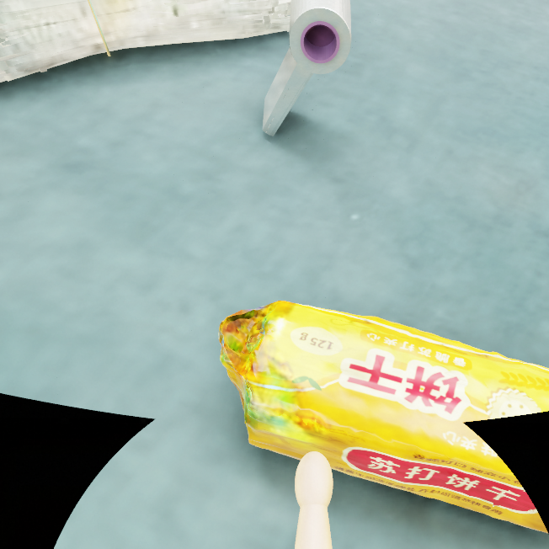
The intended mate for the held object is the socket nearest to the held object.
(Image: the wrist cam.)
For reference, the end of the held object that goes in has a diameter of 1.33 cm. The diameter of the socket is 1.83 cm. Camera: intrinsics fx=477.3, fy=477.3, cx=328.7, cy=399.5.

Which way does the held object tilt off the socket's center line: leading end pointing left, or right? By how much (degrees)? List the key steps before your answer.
Leading end at (314, 452)
30 mm back along its center line: (313, 538)
If it were straight, that would be at (312, 538)
The difference has a component of 0.5 px right
At about 3.0 px/mm, that's 0.5 / 3.0 = 0.2 mm
Its tail end leans asin(0.2 / 30) = 0° that way
Answer: 0°
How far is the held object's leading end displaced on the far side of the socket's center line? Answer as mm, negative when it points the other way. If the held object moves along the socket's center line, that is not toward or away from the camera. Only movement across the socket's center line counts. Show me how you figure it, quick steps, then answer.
Leading end at (314, 452), socket at (320, 43)
Gap along the axis ≈ 236.6 mm
Pushed straight in, it lands at (319, 38)
Its miss has a component of 4.7 px to the near side
Scale that way ≈ 1.95 px/mm
Offset = 4.7 / 1.95 = 2.4 mm
Answer: -2.4
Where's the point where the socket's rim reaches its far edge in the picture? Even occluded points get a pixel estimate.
(319, 60)
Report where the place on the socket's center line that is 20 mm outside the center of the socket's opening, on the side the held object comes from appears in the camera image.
(319, 66)
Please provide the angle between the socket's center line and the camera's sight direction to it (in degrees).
30
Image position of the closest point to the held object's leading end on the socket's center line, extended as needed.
(314, 454)
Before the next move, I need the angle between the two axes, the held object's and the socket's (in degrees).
2
